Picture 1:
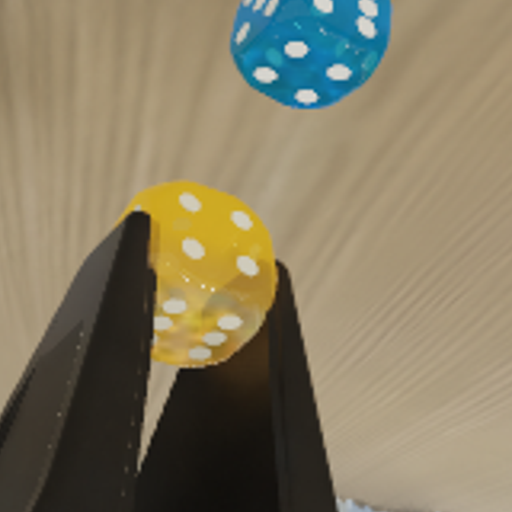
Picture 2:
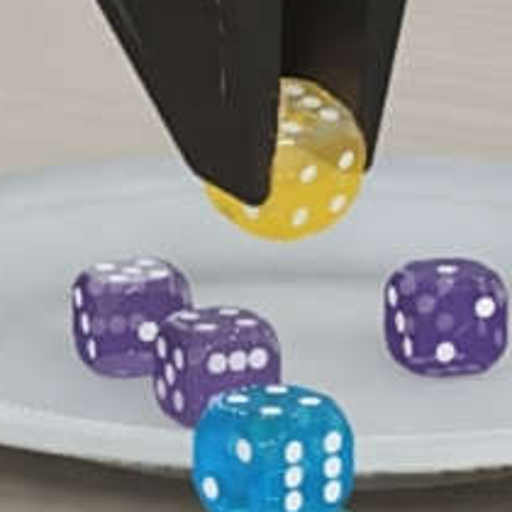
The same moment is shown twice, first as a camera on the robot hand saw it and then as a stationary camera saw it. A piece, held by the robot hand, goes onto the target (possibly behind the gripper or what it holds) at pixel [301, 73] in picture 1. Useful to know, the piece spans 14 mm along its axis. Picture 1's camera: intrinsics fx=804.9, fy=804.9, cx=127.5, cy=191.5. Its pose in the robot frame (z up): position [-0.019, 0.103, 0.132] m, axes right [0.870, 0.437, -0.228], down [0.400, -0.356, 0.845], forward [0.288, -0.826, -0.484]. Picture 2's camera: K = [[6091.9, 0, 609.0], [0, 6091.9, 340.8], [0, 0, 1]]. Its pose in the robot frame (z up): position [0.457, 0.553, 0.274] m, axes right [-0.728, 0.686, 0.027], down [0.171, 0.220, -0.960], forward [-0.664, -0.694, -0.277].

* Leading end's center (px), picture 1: (181,223)
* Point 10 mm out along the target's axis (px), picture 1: (290,144)
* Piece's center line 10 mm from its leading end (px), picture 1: (185,297)
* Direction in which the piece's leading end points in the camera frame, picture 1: [0.01, -0.72, 0.70]
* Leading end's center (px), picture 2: (273,210)
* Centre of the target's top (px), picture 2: (274,399)
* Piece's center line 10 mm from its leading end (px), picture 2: (287,137)
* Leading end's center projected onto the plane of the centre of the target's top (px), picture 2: (271,373)
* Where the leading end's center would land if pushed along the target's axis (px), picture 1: (213,82)

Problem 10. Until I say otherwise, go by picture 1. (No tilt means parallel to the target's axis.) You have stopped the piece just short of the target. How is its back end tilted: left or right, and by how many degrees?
Right, 12.7°

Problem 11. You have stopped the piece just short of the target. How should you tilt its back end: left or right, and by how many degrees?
Left, 12.7°

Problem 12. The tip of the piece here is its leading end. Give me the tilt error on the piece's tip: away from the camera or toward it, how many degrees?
Away from the camera, 14.6°

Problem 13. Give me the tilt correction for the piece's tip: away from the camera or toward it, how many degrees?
Toward the camera, 14.6°

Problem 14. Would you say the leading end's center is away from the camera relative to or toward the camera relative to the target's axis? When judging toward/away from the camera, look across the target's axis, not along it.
Away

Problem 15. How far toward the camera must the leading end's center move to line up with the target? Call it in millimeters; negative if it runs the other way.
+4
